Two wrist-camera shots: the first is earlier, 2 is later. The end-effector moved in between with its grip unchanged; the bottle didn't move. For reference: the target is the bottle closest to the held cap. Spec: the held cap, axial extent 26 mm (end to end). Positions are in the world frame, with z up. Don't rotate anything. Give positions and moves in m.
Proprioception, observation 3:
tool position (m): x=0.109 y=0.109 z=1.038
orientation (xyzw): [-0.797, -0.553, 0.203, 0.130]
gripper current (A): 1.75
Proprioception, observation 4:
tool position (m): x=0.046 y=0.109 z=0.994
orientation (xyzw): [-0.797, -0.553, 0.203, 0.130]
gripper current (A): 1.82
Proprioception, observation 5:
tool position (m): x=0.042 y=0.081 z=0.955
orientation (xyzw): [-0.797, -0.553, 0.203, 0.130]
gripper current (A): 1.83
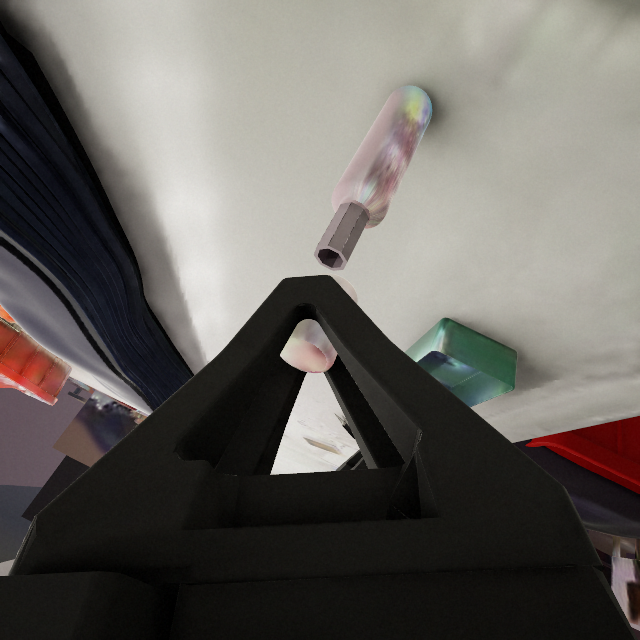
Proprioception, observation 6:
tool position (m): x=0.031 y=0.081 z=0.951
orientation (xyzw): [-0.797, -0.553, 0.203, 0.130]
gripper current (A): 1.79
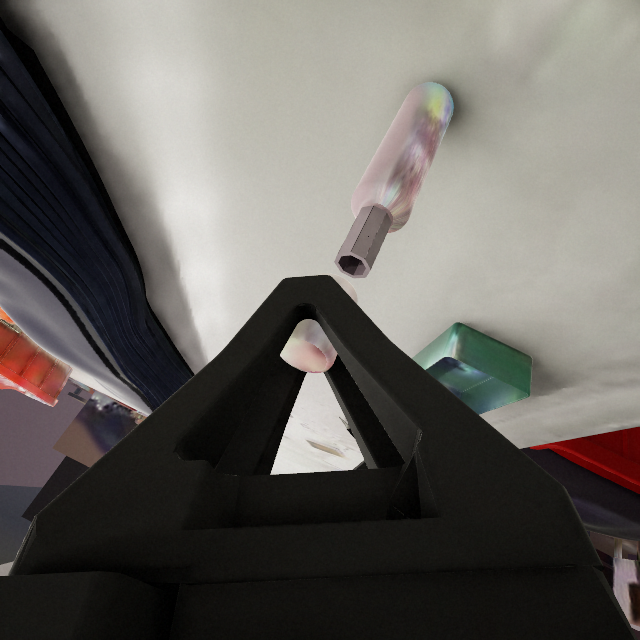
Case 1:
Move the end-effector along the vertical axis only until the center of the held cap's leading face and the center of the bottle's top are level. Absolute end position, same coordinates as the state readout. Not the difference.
x=0.031 y=0.081 z=0.938

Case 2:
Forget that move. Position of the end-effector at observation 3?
x=0.109 y=0.109 z=1.038

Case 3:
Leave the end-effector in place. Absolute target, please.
x=0.031 y=0.081 z=0.951
